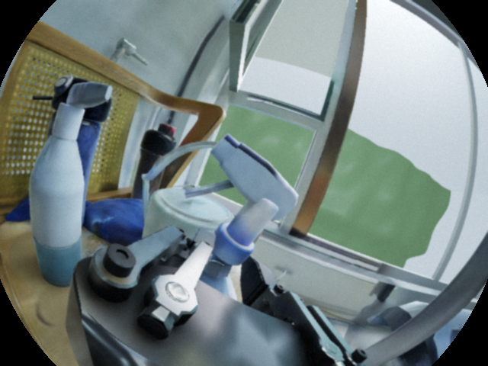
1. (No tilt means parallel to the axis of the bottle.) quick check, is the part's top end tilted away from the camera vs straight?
no
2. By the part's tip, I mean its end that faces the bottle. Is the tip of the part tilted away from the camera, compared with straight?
Yes
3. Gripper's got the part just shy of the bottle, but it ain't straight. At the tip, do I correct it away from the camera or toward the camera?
Toward
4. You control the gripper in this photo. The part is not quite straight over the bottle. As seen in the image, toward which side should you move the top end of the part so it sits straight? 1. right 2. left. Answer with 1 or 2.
2
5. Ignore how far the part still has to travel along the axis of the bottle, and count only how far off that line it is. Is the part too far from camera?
No
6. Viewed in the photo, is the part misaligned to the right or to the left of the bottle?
Right
